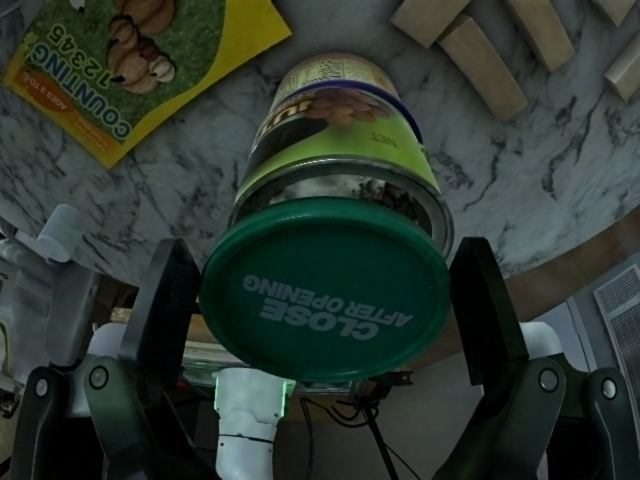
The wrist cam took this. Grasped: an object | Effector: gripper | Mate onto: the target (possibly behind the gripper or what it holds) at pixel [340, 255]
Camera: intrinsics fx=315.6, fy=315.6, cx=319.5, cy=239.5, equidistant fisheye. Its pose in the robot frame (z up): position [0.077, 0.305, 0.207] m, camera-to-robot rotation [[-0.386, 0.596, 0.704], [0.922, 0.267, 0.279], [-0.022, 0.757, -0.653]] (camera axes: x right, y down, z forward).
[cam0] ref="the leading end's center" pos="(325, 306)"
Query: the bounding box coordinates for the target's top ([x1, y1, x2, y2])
[226, 158, 455, 310]

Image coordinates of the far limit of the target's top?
(339, 310)

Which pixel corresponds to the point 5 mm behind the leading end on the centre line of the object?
(325, 317)

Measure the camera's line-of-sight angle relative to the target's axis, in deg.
52°

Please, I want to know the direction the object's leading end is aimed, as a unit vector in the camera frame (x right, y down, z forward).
[0.02, -0.59, 0.80]

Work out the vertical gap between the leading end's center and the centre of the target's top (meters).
0.0183 m

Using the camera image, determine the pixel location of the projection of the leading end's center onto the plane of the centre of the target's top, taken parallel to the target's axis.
(326, 264)

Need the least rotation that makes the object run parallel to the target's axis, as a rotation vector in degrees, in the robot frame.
[-5, 12, 0]

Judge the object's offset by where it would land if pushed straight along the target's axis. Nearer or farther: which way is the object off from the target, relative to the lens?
Farther

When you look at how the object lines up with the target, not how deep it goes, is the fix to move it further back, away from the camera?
No

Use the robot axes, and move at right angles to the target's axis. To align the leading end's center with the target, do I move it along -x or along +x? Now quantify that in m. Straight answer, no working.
-x, 0.0075 m

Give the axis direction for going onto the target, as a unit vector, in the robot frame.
[0.00, 0.00, -1.00]

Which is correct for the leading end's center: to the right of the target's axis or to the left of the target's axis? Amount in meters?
left, 0.0056 m

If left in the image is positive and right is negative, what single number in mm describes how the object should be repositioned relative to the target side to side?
-5.6 mm

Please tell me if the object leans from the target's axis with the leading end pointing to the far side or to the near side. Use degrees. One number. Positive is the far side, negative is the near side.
13

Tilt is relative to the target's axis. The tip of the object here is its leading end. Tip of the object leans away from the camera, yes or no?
Yes

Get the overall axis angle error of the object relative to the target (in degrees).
13°
